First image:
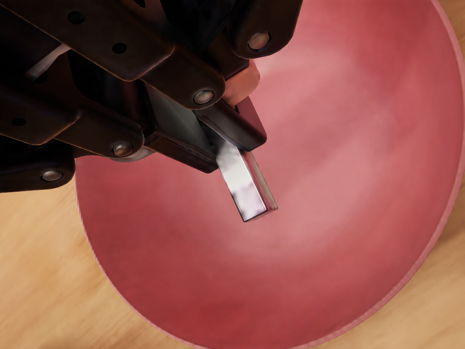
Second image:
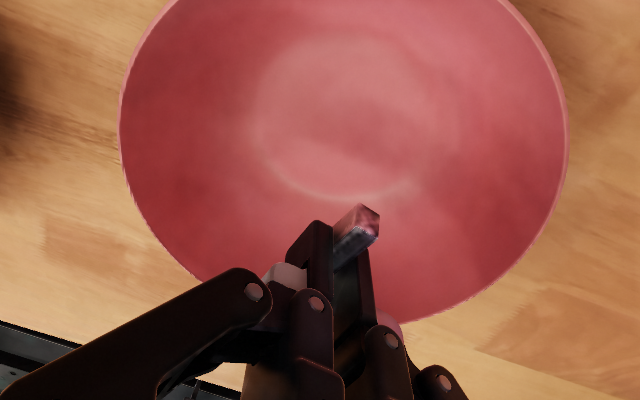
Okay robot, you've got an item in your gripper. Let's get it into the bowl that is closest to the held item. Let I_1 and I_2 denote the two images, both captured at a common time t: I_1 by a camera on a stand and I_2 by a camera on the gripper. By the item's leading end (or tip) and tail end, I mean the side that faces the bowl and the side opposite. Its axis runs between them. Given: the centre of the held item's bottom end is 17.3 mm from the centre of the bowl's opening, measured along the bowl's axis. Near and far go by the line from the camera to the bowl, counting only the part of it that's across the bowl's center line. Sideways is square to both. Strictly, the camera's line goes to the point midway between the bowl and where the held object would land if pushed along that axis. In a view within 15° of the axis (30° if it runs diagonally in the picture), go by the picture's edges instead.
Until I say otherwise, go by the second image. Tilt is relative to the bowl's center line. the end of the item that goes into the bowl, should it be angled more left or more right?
left
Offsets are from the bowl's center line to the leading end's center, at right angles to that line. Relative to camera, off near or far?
Far
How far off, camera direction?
15.3 mm too far from the camera.
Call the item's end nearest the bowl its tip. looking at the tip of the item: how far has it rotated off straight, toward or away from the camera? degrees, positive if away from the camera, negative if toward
-8°
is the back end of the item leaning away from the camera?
yes
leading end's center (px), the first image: (232, 139)
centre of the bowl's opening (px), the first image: (225, 129)
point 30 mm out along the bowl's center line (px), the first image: (181, 109)
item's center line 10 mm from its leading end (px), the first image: (219, 137)
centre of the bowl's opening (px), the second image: (331, 189)
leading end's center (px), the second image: (323, 248)
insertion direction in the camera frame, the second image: [0.10, -0.57, 0.81]
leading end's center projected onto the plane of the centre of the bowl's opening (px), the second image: (327, 220)
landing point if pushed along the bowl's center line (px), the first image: (253, 148)
